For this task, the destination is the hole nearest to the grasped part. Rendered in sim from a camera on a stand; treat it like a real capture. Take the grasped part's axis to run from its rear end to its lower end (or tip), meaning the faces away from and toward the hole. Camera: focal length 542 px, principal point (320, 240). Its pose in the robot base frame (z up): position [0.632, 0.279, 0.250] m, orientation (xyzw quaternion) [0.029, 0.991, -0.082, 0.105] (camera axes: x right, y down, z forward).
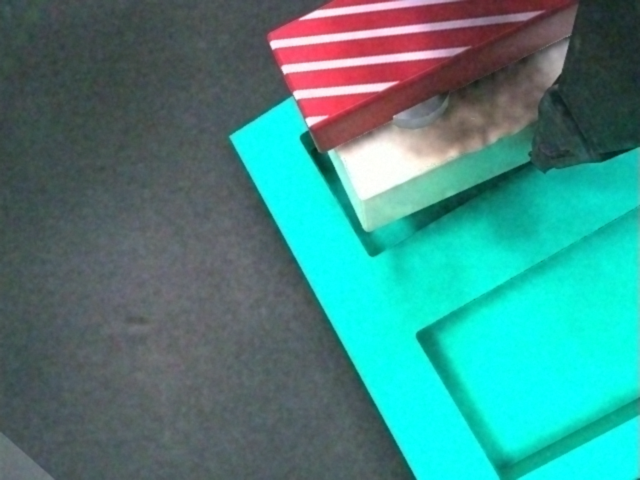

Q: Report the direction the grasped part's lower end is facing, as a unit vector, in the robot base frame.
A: [0.02, 0.13, -0.99]
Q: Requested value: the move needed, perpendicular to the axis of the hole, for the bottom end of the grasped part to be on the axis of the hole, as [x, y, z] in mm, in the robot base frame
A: [4.1, -1.6, 0.0]
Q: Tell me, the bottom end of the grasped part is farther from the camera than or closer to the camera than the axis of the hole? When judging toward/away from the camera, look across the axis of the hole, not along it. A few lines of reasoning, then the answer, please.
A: Lower end at (480, 103), hole at (459, 118)
Gap along the axis ≈ 12.0 mm
Pushed straight in, it lands at (476, 123)
Its miss has a component of 2.7 px closer to the camera
Scale that way ≈ 3.88 px/mm
Offset = 2.7 / 3.88 = 0.7 mm
Final answer: Closer
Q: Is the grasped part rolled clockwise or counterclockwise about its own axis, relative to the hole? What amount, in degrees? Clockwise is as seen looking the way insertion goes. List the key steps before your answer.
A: Across its lower end, its midline runs from (337, 169) to (629, 34)
Matched to the hole, that would run from (343, 182) to (619, 23)
So it's rolled about 6° clockwise
Final answer: Clockwise, 6 degrees
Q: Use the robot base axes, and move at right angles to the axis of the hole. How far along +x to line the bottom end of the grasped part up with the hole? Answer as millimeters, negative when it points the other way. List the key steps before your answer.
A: Move right ≈ -4.3 mm, along [-0.98, 0.21, 0.00]
Move farther from the camera ≈ 0.7 mm, along [-0.21, -0.98, 0.00]
x: -4.3 × -0.98 + 0.7 × -0.21 = 4.1 mm
Final answer: 4.1
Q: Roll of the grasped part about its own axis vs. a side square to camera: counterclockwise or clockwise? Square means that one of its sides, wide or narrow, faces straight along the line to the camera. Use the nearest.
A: Counterclockwise
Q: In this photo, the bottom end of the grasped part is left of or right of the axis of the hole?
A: Right
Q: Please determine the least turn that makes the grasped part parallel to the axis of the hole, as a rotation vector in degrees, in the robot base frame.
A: [-7, 1, 0]
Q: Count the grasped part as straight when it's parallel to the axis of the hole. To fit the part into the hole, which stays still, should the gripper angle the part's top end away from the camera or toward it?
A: Angle the top end 7 degrees toward the camera.
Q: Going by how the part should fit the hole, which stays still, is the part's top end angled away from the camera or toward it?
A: The top end is angled 7 degrees away from the camera.
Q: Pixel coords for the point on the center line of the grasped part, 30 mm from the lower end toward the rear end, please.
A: (494, 13)
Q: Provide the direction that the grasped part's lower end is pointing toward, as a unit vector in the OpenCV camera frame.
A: [0.20, 0.28, 0.94]
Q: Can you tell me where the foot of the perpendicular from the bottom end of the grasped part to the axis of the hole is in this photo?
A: (460, 99)
